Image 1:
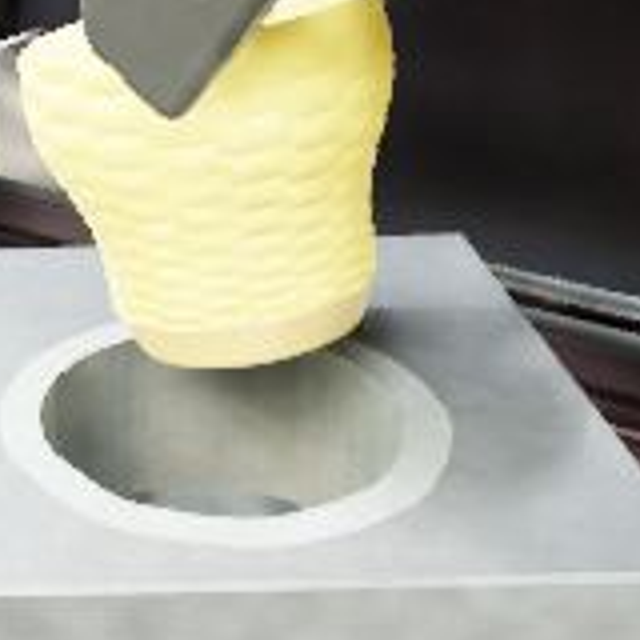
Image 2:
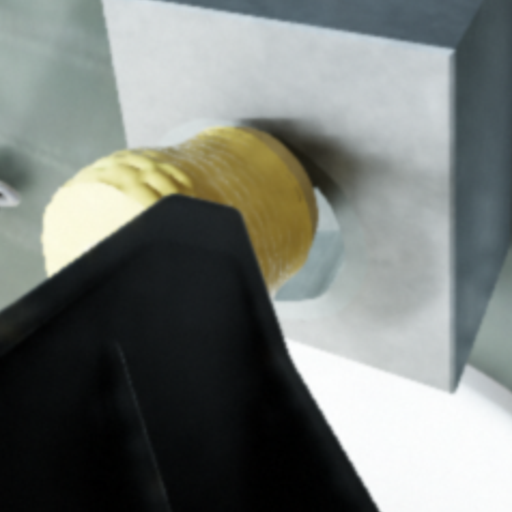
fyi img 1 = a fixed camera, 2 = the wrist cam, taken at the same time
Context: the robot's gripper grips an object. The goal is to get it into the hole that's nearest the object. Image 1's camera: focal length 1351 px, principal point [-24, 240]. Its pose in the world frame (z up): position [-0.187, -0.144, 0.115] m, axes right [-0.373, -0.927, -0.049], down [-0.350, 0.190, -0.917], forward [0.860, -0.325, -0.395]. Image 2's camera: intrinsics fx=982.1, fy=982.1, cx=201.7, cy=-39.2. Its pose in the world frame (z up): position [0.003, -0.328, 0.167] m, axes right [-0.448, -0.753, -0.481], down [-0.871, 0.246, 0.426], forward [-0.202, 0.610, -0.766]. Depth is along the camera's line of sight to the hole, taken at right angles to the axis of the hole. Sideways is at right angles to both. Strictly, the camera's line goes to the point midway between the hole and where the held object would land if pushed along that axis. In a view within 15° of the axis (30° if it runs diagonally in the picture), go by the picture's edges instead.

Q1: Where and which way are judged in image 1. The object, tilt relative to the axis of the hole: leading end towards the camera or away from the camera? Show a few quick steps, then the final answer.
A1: If it were straight, the object would be seen about 63° from end-on
It's seen about 69° from end-on
Its tail end leans 69 - 63 = 6° away from the camera, so its leading end points towards the camera
Final answer: towards

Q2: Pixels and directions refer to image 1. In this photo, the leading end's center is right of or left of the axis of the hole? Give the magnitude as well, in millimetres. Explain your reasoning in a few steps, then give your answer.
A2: Leading end at [251, 324], hole at [218, 412]
Gap along the axis ≈ 4.0 mm
Pushed straight in, it lands at [250, 355]
Its miss has a component of 29.8 px right
Scale that way ≈ 9.41 px/mm
Offset = 29.8 / 9.41 = 3.2 mm
Final answer: right, 3.2 mm

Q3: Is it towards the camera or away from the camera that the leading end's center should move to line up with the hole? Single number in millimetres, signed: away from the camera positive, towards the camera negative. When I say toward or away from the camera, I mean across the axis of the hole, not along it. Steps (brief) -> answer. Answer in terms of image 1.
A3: Image 1: leading end at [251, 324], hole at [218, 412]
Image 2: leading end at [261, 190], hole at [251, 222]
Let g be the gap along the axis, d the offset away from image 1's camera, and s the offset to the right in image 1
s ≈ 3.2 mm
In image 1 it looks 9.9 mm out along the axis: 0.86 g + 0.51 d - 0.01 s = 9.9
In image 2 it looks -5.5 mm out along the axis: 0.76 g - 0.61 d - 0.24 s = -5.5
Solving: g = 4.0 mm, d = 12.7 mm
Final answer: -12.7
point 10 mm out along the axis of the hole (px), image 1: [220, 327]
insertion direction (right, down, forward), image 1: [0.05, 0.92, 0.39]
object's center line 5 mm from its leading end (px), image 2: [244, 203]
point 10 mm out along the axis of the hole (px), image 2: [226, 257]
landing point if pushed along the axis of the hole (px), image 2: [270, 177]
